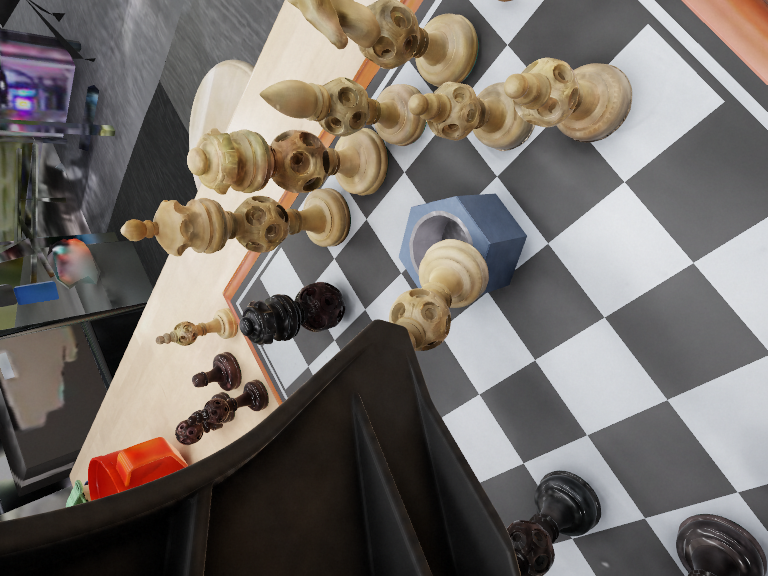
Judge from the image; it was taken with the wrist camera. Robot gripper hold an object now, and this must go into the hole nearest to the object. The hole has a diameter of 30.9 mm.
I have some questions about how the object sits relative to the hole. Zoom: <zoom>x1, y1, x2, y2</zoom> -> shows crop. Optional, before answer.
<zoom>380, 170, 640, 430</zoom>
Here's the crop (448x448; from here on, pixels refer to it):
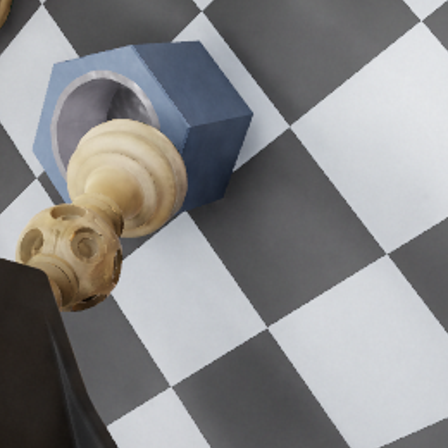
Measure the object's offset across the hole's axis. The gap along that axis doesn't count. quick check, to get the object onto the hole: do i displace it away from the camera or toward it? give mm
away from the camera, 10 mm
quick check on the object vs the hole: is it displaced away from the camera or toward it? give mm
toward the camera, 10 mm
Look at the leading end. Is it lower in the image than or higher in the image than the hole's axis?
lower
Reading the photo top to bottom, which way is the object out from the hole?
Toward the bottom
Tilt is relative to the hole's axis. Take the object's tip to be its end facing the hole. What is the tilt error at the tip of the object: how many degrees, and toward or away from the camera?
11° away from the camera
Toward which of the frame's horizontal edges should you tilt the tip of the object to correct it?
Toward the bottom edge
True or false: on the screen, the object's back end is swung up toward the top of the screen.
False
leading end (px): (130, 174)
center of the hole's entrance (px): (103, 139)
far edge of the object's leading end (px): (79, 188)
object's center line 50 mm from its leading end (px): (50, 275)
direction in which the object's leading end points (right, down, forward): [0.43, -0.42, 0.80]
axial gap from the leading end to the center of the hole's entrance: 7 mm
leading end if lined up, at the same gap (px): (87, 143)
